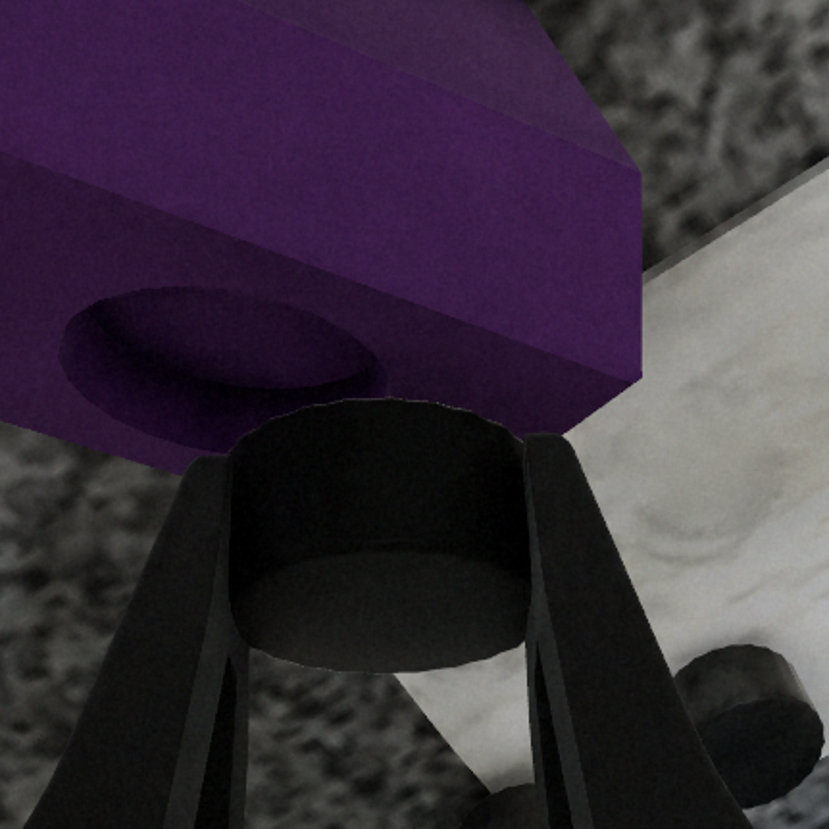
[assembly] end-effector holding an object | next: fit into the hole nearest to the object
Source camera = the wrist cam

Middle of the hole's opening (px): [225, 378]
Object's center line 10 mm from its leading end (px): [382, 583]
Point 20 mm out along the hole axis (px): [189, 578]
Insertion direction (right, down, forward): [0.07, -0.80, 0.60]
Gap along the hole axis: 13 mm
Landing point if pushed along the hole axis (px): [394, 345]
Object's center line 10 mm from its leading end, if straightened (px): [367, 583]
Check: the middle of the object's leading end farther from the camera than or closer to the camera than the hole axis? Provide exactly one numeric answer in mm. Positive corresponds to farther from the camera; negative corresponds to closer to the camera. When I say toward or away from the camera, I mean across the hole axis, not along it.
-10
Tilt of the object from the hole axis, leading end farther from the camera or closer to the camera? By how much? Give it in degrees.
Farther, 1°
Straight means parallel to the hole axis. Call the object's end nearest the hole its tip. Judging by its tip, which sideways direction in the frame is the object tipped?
Left
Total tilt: 7°
